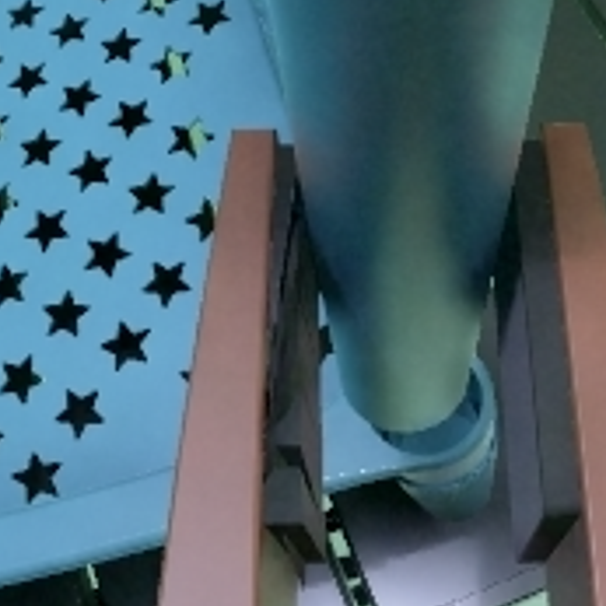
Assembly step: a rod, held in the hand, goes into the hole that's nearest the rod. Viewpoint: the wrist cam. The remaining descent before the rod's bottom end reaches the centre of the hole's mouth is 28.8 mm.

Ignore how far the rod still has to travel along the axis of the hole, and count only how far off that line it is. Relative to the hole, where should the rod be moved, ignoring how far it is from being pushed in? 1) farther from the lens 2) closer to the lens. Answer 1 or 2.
1

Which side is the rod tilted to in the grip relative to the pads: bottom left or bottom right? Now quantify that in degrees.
Left, 0.7 degrees

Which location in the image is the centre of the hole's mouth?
x=423, y=398

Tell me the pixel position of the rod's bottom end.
x=403, y=375

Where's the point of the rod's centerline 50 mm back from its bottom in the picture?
x=406, y=198

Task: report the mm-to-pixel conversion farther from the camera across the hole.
5.6

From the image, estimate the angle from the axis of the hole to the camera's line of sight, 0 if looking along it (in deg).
18.7 degrees

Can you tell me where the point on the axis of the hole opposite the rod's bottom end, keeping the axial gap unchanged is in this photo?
x=401, y=336

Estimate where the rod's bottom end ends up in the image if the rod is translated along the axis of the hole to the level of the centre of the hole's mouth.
x=425, y=431
